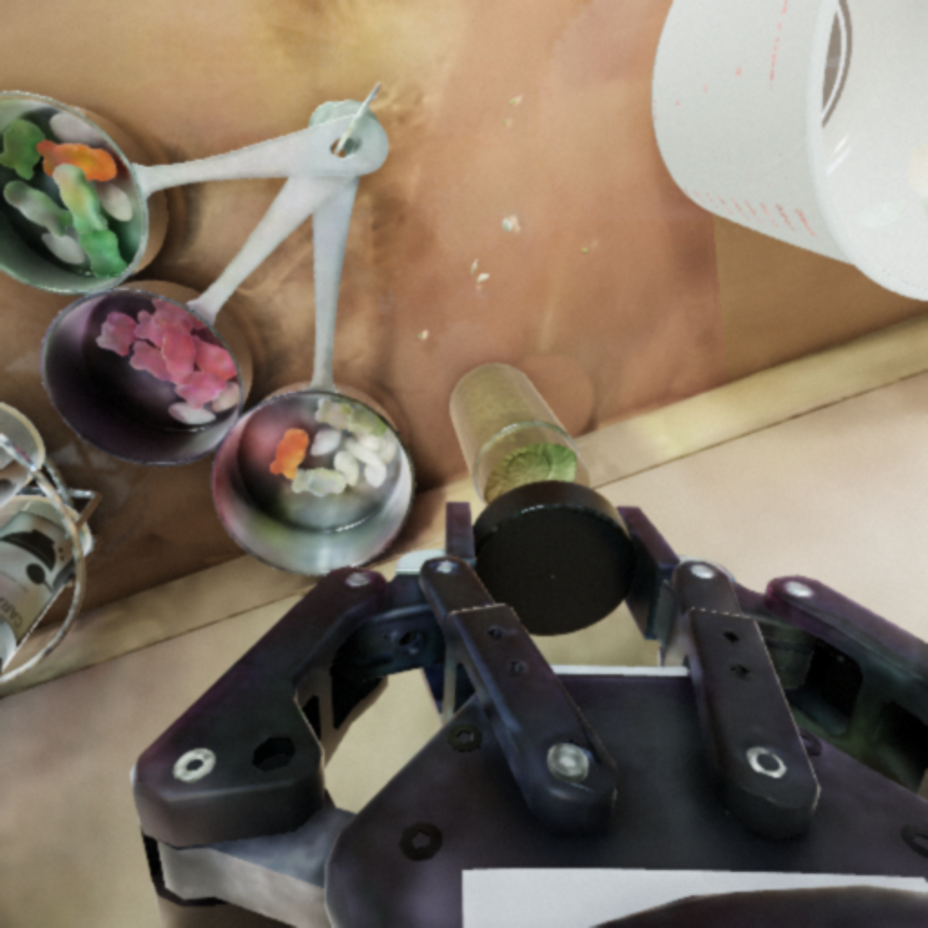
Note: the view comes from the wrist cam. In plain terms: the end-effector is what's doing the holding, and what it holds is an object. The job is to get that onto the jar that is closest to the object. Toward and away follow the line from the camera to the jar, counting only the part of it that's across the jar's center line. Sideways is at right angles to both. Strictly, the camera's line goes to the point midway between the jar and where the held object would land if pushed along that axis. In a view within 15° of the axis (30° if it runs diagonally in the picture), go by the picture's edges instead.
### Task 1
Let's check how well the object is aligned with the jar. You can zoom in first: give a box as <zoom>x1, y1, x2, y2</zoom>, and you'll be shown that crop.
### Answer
<zoom>380, 310, 700, 630</zoom>
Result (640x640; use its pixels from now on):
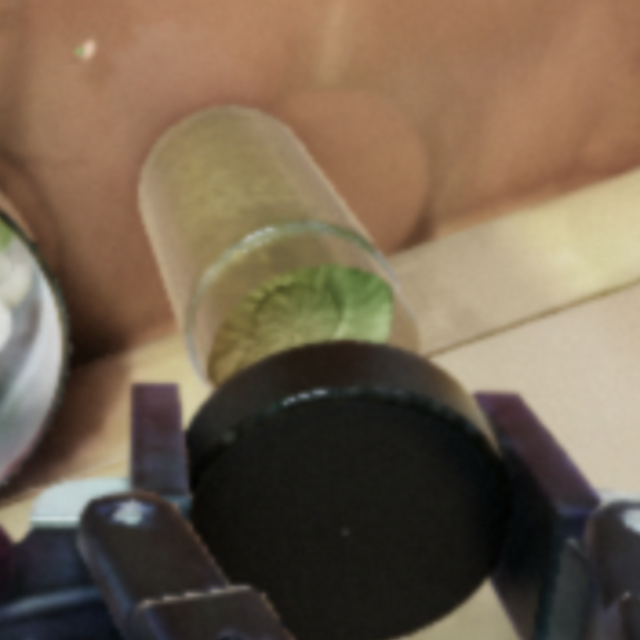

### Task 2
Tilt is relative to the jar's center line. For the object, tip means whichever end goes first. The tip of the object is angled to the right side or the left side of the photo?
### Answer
It is angled to the right side.

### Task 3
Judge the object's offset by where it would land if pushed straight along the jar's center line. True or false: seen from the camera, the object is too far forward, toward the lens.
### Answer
True

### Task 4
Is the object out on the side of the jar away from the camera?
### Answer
No

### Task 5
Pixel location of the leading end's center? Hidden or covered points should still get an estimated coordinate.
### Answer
(331, 474)

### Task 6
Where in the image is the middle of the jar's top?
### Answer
(297, 329)

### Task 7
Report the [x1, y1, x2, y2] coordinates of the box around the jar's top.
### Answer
[202, 242, 391, 409]

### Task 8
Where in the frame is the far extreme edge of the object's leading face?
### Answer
(384, 582)

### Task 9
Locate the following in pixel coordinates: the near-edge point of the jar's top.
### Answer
(260, 252)

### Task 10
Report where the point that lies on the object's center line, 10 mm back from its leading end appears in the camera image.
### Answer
(342, 519)

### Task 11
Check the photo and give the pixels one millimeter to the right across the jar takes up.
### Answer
5.2

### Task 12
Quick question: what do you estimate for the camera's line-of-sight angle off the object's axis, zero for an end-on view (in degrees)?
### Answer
38.1°

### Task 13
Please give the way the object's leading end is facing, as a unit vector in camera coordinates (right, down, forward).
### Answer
[-0.02, -0.48, 0.88]

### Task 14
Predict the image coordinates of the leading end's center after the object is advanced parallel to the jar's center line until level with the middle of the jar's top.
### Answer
(246, 289)

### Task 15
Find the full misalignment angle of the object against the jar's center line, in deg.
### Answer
7.4°
